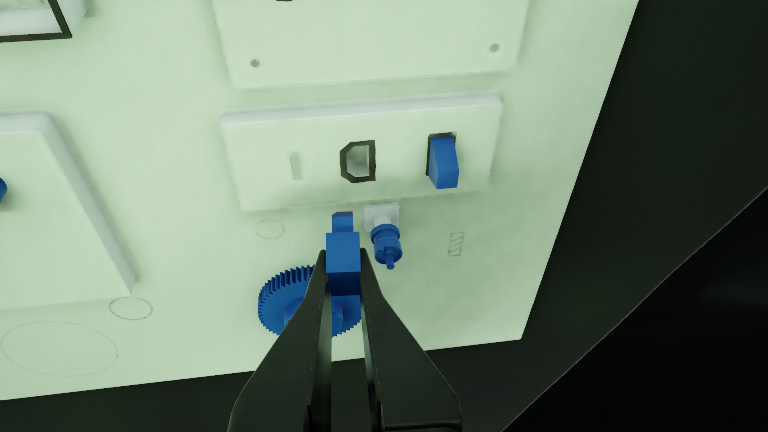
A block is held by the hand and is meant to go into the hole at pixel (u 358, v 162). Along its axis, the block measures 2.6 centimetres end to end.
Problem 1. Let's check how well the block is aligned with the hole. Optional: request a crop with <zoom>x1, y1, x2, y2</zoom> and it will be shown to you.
<zoom>220, 80, 470, 330</zoom>
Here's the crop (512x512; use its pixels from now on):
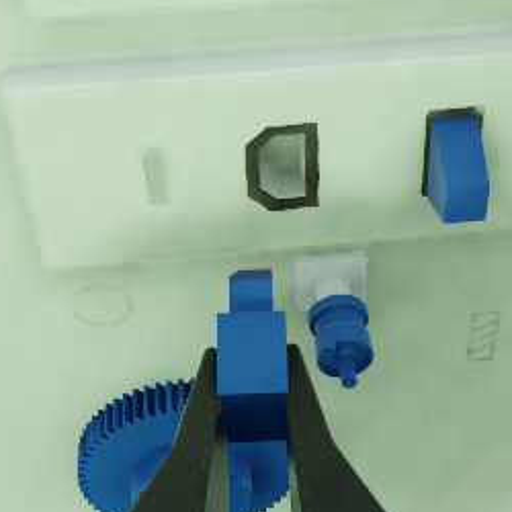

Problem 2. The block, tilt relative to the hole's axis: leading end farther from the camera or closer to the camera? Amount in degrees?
13° closer

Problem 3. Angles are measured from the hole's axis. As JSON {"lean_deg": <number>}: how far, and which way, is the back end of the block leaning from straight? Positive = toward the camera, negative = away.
{"lean_deg": -13}

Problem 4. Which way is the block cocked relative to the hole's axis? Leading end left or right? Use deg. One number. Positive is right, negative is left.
+4

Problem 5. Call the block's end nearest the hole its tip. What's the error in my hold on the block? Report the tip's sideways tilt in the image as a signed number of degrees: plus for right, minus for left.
4°

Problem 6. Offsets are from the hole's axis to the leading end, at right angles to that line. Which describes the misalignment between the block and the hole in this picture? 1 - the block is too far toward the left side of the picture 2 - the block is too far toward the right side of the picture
1

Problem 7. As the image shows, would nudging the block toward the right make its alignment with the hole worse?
No

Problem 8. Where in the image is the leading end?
(251, 292)

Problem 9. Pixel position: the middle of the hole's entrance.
(282, 169)

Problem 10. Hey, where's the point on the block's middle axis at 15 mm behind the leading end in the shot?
(253, 362)

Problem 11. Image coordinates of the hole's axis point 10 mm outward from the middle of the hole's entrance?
(287, 199)

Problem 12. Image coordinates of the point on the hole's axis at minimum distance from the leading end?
(301, 289)

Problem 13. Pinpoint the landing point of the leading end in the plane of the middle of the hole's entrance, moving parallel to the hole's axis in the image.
(237, 171)

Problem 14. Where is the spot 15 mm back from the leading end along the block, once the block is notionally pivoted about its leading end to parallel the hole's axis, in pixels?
(257, 352)

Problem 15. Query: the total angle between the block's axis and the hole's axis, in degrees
13
